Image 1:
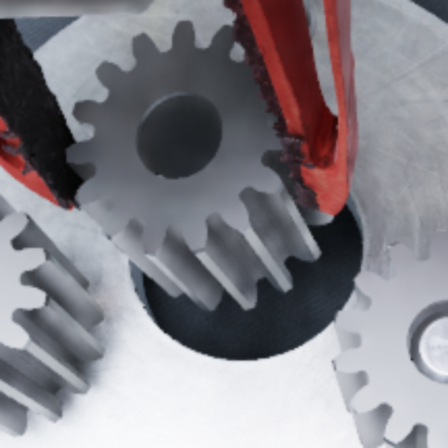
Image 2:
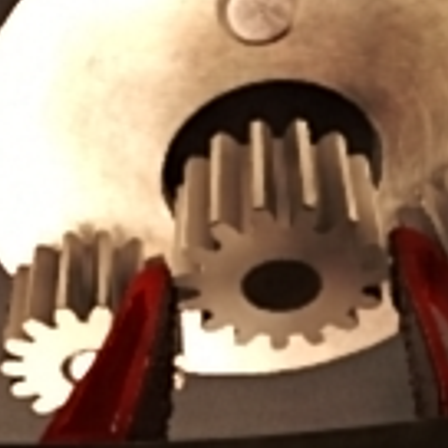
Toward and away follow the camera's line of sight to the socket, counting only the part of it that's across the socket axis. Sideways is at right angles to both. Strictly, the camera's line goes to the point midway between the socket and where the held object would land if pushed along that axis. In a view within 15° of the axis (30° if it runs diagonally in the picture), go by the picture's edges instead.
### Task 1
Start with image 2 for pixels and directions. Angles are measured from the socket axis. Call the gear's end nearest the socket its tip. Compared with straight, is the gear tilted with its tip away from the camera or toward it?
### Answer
It's tilted with its tip toward the camera.

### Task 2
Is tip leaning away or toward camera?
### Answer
toward

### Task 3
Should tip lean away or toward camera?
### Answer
away

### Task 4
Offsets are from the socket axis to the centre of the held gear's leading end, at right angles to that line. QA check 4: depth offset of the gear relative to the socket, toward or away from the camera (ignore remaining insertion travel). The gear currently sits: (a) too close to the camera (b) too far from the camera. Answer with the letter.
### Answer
a

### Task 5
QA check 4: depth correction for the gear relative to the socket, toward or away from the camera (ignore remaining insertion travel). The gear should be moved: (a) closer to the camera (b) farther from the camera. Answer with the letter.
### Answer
b

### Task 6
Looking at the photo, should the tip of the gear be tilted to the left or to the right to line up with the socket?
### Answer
To the left.

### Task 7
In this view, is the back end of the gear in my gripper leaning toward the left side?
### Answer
Yes

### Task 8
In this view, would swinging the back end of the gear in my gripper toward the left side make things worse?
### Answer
Yes
